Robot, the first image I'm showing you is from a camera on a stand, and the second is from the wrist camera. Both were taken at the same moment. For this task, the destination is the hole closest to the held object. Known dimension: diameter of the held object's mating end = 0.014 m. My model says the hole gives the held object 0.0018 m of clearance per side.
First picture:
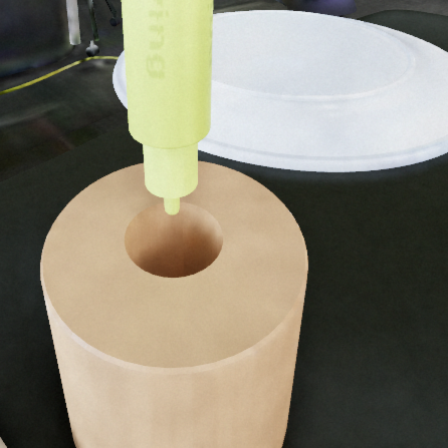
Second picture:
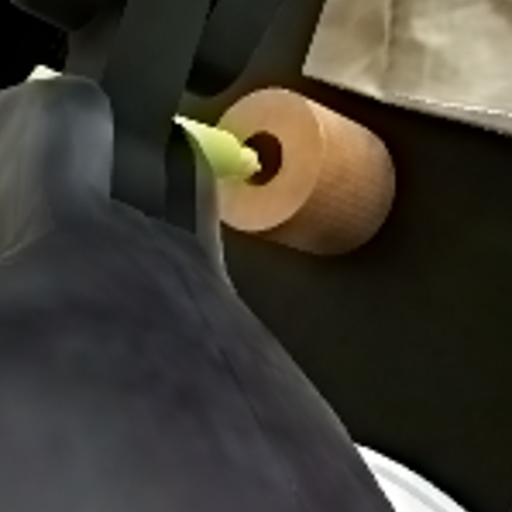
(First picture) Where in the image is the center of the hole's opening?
(173, 235)

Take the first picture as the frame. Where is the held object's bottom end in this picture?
(172, 213)

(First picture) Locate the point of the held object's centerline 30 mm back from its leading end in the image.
(168, 63)

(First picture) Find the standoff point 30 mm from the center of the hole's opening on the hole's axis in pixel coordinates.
(168, 86)

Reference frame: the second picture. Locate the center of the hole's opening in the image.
(259, 158)

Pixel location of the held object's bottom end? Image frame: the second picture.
(259, 168)

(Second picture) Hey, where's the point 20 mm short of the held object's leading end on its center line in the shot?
(218, 154)

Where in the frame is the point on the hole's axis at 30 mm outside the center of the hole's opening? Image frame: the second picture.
(196, 134)

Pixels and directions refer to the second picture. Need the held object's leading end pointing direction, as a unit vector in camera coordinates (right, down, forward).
[0.73, 0.24, 0.65]

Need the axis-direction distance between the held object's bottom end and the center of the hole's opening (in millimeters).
2 mm

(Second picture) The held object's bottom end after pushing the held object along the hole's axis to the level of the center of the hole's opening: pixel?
(262, 169)

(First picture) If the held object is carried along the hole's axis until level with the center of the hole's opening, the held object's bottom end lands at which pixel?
(172, 219)

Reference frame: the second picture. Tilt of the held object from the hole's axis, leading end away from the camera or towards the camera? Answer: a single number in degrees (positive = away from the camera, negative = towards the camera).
1

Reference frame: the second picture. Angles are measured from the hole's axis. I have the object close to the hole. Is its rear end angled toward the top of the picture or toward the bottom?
Bottom

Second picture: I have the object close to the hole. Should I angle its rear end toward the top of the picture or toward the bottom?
Top

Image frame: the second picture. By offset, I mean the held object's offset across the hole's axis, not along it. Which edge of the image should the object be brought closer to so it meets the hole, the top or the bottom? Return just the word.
top

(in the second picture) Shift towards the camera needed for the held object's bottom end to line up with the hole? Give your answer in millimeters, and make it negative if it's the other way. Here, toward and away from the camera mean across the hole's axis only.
-3

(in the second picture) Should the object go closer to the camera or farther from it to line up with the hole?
Farther
